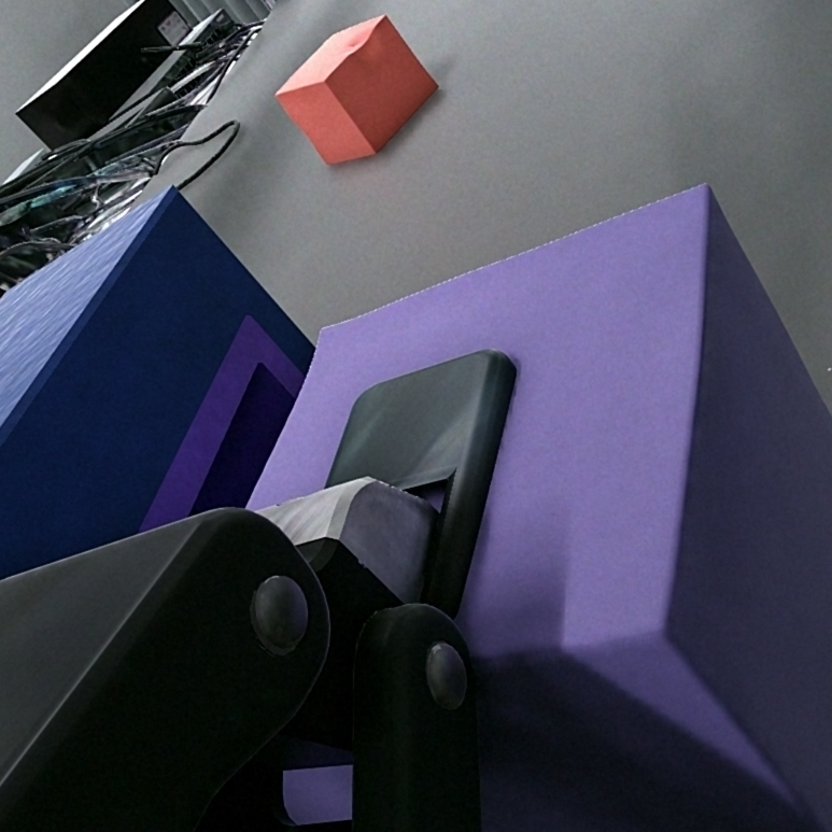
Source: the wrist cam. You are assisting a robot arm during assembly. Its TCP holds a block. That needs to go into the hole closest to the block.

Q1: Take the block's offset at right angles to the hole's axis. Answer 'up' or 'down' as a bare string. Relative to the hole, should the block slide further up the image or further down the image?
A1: down
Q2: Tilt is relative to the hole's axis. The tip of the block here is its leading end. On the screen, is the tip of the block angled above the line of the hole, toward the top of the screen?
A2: Yes
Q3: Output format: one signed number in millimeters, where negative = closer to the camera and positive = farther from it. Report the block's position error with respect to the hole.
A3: -1
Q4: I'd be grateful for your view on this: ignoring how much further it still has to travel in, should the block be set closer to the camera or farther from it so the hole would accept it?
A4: farther
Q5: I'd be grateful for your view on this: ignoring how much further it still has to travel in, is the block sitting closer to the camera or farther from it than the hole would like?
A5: closer
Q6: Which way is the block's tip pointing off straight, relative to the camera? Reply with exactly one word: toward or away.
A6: away
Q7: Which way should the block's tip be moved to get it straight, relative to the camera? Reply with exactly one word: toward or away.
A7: toward
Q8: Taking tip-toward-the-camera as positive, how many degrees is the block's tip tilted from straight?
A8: -3 degrees
